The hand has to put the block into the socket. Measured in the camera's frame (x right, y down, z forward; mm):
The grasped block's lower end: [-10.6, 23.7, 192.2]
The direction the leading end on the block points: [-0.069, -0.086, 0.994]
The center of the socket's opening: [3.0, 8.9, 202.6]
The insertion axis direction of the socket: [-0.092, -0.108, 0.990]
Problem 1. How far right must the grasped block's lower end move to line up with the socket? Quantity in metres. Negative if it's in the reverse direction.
0.0147
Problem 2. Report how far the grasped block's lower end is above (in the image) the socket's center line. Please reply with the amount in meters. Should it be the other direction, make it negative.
-0.0136
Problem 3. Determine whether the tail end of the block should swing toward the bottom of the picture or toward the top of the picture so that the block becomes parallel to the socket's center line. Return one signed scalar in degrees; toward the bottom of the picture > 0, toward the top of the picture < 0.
1
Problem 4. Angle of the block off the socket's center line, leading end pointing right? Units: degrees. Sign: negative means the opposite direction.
1
